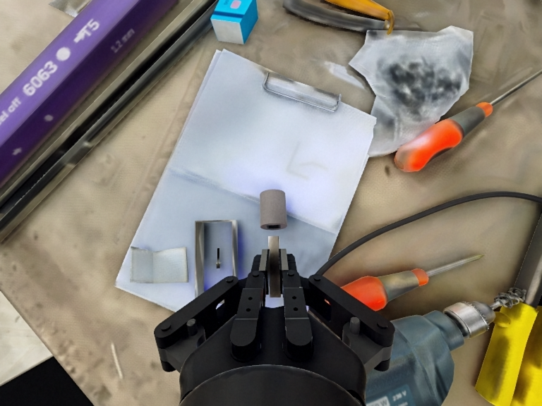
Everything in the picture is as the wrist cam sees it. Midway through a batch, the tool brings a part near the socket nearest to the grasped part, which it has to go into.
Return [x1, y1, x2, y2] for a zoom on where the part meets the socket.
[230, 200, 330, 300]
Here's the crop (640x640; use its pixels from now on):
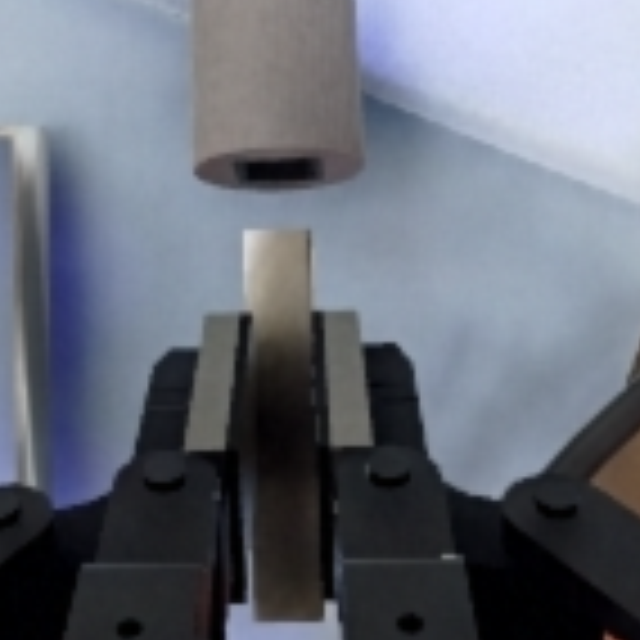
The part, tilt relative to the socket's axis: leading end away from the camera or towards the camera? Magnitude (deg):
towards, 1°
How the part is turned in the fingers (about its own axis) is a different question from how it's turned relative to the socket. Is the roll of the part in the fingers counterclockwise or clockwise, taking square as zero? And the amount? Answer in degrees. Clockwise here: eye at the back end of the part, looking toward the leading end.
Unclear from this view: somewhere between 2° clockwise and 30° counterclockwise. A closer look or another angle would help.
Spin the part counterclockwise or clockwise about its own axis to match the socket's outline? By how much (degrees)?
Hard to tell from this view: probably between 25° clockwise and 7° counterclockwise. I'd look again from closer, or from another side.
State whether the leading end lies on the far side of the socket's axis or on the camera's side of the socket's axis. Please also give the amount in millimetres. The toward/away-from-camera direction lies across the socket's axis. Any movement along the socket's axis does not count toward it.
Unclear from this view: somewhere between 4 mm to the camera's side and 8 mm to the far side. I'd look again from closer, or from another side.
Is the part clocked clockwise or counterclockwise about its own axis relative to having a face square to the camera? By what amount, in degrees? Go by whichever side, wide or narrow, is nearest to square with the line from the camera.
Hard to tell from this view: somewhere between 10° clockwise and 23° counterclockwise. A closer look or another angle would help.
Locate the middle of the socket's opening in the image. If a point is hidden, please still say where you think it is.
[278, 170]
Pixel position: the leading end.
[279, 236]
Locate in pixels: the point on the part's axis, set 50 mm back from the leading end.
[290, 587]
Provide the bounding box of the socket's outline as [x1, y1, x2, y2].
[240, 159, 315, 181]
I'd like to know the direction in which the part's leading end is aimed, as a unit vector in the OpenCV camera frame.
[-0.03, -0.93, 0.36]
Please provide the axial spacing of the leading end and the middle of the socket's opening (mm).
11 mm
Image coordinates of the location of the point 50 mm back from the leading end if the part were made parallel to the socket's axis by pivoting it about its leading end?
[291, 587]
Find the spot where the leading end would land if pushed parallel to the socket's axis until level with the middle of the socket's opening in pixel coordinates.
[276, 166]
